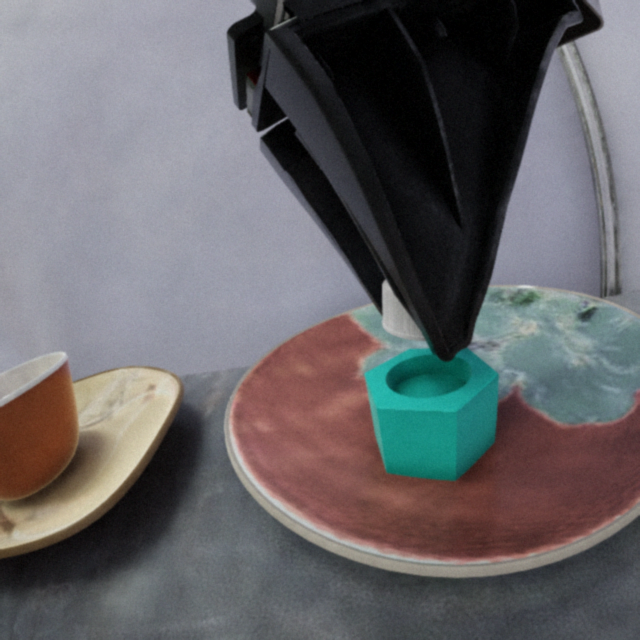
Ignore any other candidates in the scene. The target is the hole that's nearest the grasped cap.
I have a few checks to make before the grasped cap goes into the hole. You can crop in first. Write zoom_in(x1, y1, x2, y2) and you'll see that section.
zoom_in(350, 270, 500, 420)
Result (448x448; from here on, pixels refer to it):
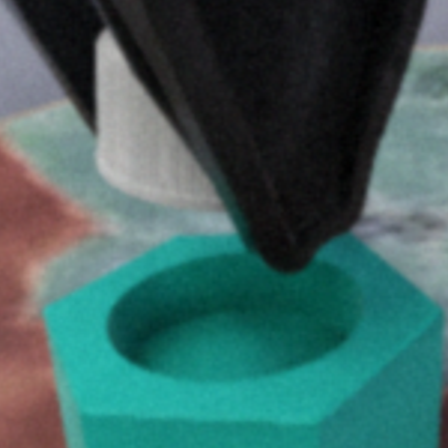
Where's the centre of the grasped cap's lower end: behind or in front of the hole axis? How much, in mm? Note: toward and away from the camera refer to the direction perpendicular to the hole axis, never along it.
0.6 mm behind
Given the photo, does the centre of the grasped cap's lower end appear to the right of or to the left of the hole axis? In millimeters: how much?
1.4 mm right
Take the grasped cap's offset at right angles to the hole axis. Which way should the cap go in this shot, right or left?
It should go left.
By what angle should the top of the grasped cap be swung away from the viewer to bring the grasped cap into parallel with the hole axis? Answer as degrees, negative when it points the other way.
1
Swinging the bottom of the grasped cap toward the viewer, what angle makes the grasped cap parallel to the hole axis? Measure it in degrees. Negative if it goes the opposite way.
1
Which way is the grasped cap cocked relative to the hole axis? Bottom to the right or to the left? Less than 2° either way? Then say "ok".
left
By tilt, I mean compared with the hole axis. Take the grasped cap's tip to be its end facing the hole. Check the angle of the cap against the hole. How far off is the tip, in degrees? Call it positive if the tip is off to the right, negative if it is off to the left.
-7°
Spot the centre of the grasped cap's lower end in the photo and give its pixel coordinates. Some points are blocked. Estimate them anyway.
(231, 159)
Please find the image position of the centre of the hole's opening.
(234, 309)
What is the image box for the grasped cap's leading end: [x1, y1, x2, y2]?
[97, 117, 366, 213]
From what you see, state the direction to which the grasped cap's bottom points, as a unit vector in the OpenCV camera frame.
[0.10, 0.94, 0.32]
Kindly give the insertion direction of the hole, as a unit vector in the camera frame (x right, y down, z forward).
[0.22, 0.94, 0.27]
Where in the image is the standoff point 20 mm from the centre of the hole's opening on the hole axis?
(217, 148)
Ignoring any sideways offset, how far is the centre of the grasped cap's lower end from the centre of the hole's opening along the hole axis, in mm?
18.4 mm
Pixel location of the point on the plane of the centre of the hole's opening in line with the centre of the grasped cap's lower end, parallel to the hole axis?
(246, 305)
